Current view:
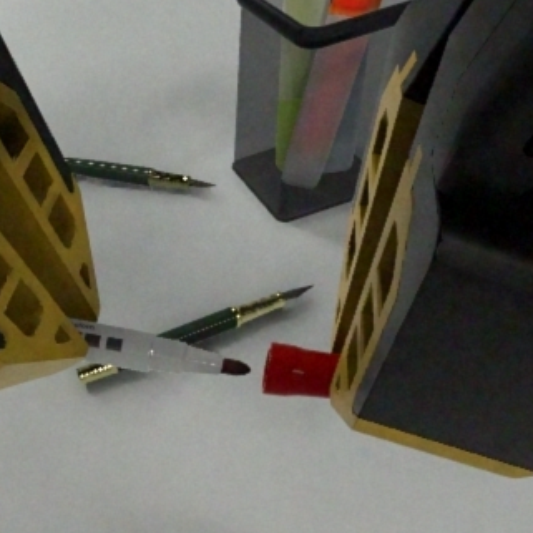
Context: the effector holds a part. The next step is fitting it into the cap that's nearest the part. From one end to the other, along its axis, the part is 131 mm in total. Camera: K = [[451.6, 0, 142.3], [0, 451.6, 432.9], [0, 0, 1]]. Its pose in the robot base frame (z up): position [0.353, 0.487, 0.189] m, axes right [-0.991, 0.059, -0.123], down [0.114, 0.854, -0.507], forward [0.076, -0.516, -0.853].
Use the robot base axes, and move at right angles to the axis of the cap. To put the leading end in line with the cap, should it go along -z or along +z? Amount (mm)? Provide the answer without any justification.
8.0 mm +z
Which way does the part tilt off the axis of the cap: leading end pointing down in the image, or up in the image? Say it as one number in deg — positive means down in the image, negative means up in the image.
3
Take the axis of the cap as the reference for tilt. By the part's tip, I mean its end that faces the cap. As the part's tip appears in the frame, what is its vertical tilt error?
Tip tilted down
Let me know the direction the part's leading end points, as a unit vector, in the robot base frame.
[-0.96, 0.25, -0.15]
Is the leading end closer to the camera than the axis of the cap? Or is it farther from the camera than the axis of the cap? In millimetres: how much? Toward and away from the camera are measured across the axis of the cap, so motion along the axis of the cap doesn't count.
Can't tell exactly from this view: probably between 12.0 mm closer and 15.0 mm farther. A closer look or another angle would help.
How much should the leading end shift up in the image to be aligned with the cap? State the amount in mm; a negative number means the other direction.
1.1
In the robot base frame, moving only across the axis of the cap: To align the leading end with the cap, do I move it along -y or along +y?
+y
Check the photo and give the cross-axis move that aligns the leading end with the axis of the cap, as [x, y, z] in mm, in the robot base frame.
[1.0, 4.9, 8.0]
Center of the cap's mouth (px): (266, 368)
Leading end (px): (250, 370)
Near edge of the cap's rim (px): (267, 368)
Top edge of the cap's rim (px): (269, 348)
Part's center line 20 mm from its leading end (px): (182, 358)
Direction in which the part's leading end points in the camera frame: [0.98, 0.19, -0.07]
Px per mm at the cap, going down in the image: 3.8
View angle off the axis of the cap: 86°
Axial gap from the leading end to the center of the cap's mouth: 3.5 mm
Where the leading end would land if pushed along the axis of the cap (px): (263, 372)
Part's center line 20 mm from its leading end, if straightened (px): (182, 361)
